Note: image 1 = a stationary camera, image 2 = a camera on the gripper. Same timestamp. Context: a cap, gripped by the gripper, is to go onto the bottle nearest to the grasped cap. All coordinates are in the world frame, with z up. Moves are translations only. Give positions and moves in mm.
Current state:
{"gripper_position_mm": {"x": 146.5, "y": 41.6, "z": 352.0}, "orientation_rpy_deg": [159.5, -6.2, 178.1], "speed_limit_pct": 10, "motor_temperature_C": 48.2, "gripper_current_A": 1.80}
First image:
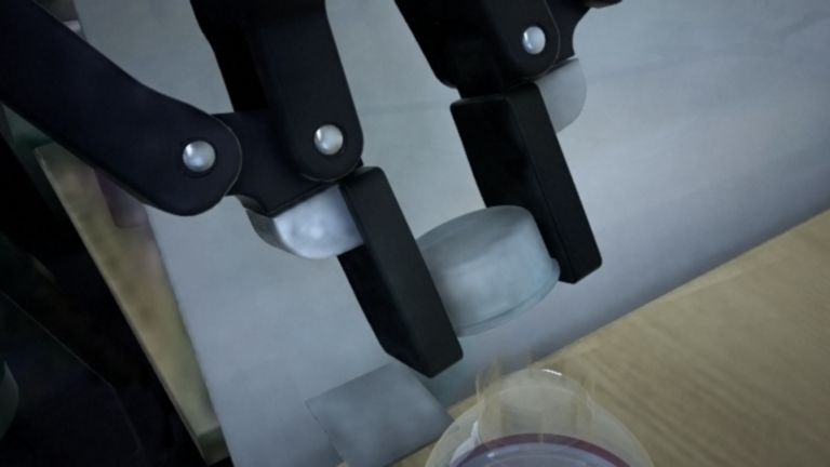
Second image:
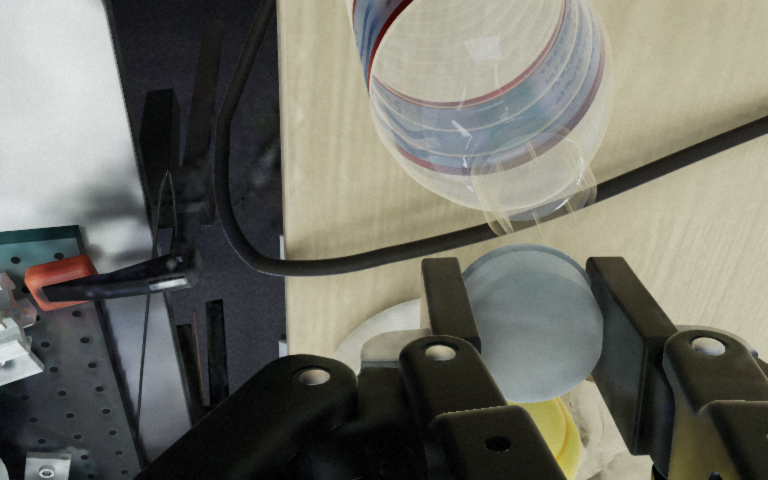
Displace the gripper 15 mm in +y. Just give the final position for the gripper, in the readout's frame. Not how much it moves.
{"x": 146.5, "y": 56.6, "z": 352.0}

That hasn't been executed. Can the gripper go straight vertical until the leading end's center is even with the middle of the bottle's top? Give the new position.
{"x": 146.5, "y": 41.6, "z": 321.8}
